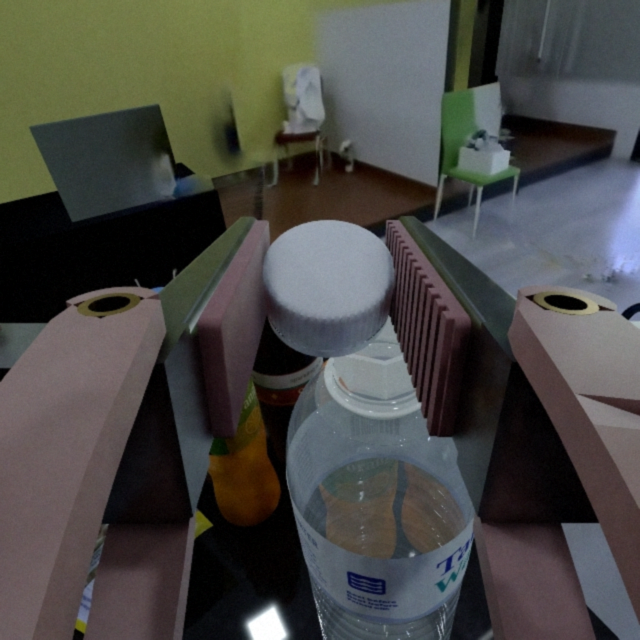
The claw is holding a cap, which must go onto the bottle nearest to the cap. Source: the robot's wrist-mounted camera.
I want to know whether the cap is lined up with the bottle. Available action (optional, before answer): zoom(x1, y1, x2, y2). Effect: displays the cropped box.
zoom(160, 150, 450, 440)
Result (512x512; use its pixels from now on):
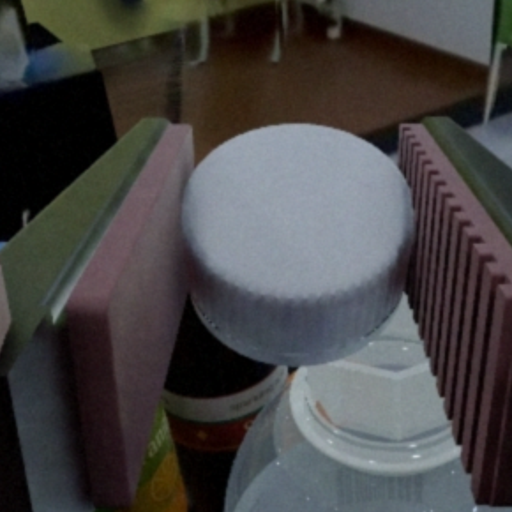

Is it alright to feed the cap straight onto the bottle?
Not yet. Tilt the cap's top 5 degrees left and 19 degrees to the far side, pivoting on its bottom. Shift the cap 12.9 mm right and 1.6 mm to the near side. Then push it straight on.

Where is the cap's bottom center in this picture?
(296, 273)

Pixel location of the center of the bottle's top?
(389, 321)

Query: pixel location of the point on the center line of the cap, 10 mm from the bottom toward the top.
(296, 227)

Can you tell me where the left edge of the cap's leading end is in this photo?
(188, 273)

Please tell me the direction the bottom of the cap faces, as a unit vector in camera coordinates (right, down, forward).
[0.01, 0.57, 0.82]

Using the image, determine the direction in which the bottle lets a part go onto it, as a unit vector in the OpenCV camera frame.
[0.09, 0.81, 0.58]

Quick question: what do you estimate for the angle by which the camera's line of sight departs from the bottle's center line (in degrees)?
52

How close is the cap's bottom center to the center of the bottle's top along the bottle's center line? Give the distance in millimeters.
8.1 mm

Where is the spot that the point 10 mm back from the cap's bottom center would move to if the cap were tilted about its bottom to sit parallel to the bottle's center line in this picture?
(290, 211)

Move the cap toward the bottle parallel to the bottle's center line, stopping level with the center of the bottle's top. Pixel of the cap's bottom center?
(300, 318)
